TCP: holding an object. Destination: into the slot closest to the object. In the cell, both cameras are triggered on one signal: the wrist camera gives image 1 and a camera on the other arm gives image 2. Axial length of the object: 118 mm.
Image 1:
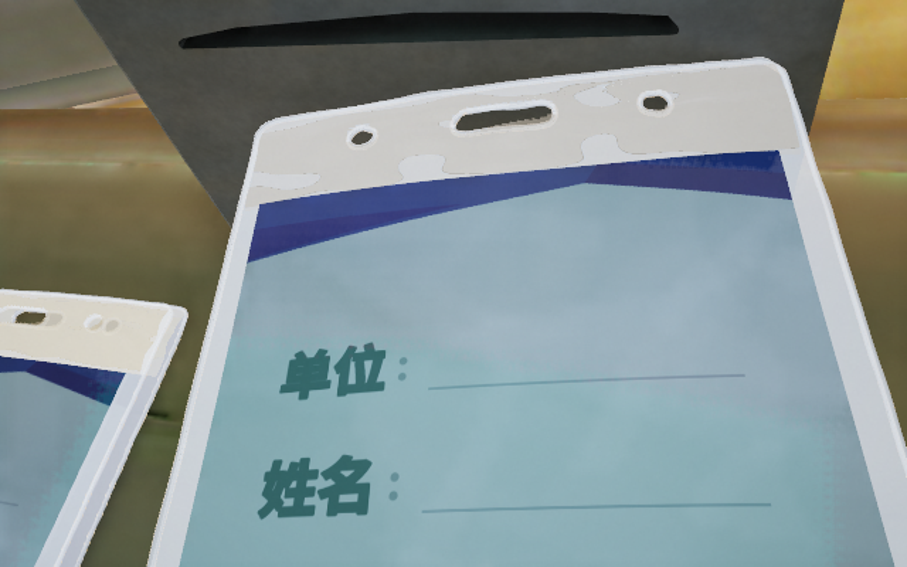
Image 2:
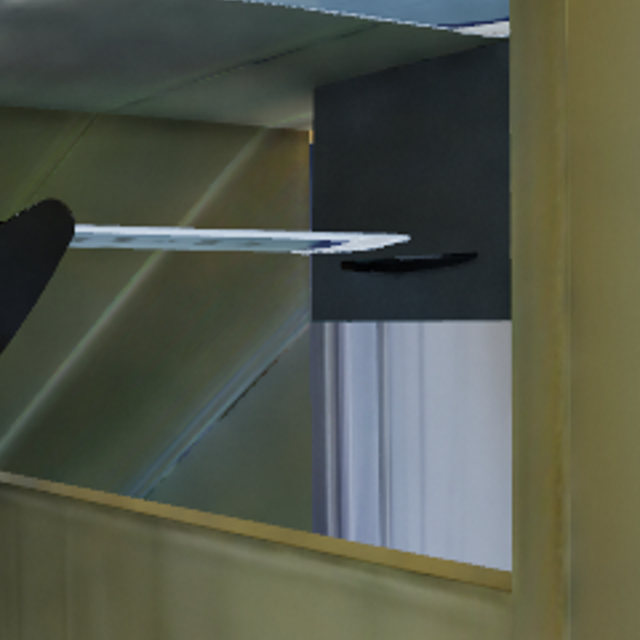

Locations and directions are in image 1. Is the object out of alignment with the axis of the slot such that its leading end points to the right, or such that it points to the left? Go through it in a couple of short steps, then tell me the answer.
Leading end at [503, 87]
50 mm back along its center line: [506, 416]
If it were straight, that would be at [429, 413]
The difference has a component of 71.3 px to the right
At about 9.41 px/mm, that's 71.3 / 9.41 = 7.6 mm
Its back end leans asin(7.6 / 50) = 9° that way, so its leading end points to the left
Answer: Left
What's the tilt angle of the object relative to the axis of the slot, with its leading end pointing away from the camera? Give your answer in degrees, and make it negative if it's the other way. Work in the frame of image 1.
4
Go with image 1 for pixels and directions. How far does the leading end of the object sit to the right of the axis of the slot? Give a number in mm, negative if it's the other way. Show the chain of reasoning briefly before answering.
Leading end at [503, 87], slot at [403, 28]
Gap along the axis ≈ 5.7 mm
Pushed straight in, it lands at [510, 60]
Its miss has a component of 111.8 px to the right
Scale that way ≈ 6.96 px/mm
Offset = 111.8 / 6.96 = 16.1 mm
Answer: 16.1
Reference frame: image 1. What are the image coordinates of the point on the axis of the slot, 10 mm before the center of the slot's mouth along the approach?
[386, 75]
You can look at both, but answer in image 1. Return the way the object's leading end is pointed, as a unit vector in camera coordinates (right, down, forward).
[0.03, -0.83, 0.56]
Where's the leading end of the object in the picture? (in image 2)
[363, 246]
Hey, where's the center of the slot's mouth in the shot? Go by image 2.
[404, 265]
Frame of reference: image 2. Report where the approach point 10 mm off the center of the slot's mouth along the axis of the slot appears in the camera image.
[377, 264]
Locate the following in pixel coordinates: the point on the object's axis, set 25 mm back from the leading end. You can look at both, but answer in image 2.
[289, 243]
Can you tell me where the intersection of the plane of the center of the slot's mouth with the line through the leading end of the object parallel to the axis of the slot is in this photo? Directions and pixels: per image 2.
[378, 246]
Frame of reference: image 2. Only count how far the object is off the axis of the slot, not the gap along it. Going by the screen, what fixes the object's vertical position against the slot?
Bring it lower
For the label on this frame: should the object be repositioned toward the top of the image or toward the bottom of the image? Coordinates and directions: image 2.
Bottom
